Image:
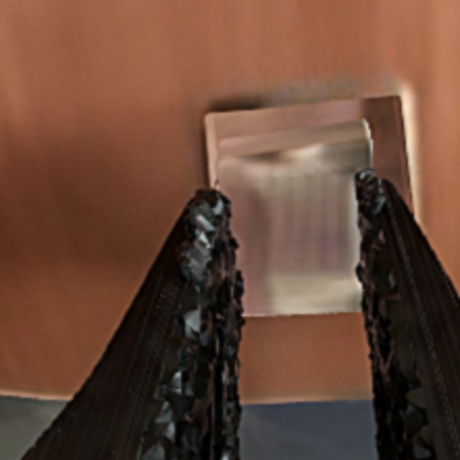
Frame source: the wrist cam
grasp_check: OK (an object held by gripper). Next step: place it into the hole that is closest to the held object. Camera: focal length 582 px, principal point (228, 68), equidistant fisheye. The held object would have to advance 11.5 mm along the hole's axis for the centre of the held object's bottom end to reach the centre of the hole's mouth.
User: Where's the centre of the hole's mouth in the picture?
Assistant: (308, 185)

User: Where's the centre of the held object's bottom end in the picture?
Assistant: (296, 215)

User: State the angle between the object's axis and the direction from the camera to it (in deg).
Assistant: 40°

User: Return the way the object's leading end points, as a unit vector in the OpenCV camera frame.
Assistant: [0.09, -0.42, 0.90]

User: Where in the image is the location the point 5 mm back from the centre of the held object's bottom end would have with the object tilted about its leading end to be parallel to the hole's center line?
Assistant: (296, 233)

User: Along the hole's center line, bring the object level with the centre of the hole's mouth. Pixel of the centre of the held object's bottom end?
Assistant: (295, 181)

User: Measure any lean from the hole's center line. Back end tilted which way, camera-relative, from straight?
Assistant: Away from the camera.

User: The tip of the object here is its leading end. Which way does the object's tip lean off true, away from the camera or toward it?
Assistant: Toward

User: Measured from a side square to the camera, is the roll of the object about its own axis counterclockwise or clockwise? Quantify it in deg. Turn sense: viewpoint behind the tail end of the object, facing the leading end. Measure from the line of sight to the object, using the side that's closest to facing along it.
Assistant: counterclockwise, 4°

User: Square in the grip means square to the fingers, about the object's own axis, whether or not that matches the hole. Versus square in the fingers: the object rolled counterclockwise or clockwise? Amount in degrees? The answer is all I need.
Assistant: clockwise, 1°
